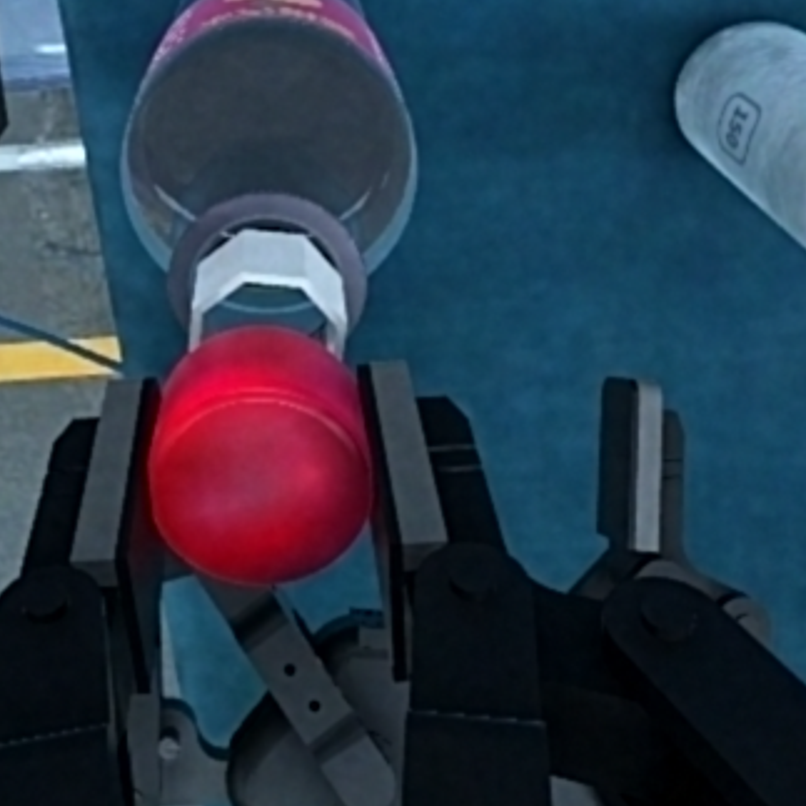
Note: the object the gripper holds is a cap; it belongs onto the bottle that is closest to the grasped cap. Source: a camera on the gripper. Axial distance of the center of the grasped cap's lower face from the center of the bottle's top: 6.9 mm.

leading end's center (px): x=261, y=422

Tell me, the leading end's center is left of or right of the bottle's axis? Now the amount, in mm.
0 mm

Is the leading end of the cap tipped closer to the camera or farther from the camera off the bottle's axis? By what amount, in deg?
5° farther

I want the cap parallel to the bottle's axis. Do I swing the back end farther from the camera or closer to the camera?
farther
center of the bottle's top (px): x=266, y=344
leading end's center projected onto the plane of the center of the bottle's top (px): x=262, y=397

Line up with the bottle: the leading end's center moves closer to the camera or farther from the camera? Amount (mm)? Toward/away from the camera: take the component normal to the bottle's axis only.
9 mm closer

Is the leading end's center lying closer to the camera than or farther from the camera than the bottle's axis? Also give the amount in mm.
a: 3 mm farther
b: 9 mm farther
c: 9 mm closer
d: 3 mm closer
b
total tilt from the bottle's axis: 5°
